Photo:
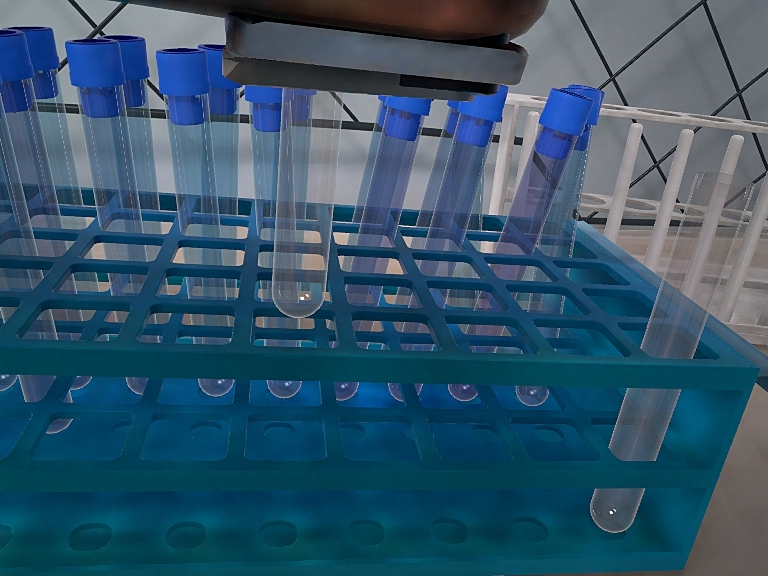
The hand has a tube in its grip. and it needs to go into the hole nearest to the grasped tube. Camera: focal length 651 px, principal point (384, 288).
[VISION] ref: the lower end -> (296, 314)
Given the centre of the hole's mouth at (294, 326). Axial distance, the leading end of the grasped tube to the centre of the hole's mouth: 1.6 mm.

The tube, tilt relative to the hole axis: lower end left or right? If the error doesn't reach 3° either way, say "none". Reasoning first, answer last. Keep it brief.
Lower end at (296, 314)
30 mm back along its center line: (306, 186)
If it were straight, that would be at (305, 184)
The difference has a component of 1.5 px right
At about 4.89 px/mm, that's 1.5 / 4.89 = 0.3 mm
Its rear end leans asin(0.3 / 30) = 1° that way, so its lower end points left
Answer: none
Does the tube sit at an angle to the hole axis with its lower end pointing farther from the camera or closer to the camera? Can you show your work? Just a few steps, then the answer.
If it were straight, the tube would be seen about 64° from end-on
It's seen about 61° from end-on
Its rear end leans 64 - 61 = 3° closer to the camera, so its lower end points farther from the camera
Answer: farther
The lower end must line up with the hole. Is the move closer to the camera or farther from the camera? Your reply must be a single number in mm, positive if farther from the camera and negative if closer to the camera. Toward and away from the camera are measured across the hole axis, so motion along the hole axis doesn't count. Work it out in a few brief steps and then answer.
Lower end at (296, 314), hole at (294, 326)
Gap along the axis ≈ 1.6 mm
Pushed straight in, it lands at (296, 321)
Its miss has a component of 5.8 px farther from the camera
Scale that way ≈ 2.0 px/mm
Offset = 5.8 / 2.0 = 2.9 mm
Answer: -2.9
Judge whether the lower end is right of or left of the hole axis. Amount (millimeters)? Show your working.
Lower end at (296, 314), hole at (294, 326)
Gap along the axis ≈ 1.6 mm
Pushed straight in, it lands at (296, 321)
Its miss has a component of 1.4 px right
Scale that way ≈ 4.5 px/mm
Offset = 1.4 / 4.5 = 0.3 mm
Answer: right, 0.3 mm
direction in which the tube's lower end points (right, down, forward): [-0.12, 0.89, 0.44]
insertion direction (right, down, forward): [-0.11, 0.92, 0.39]
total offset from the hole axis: 2.9 mm
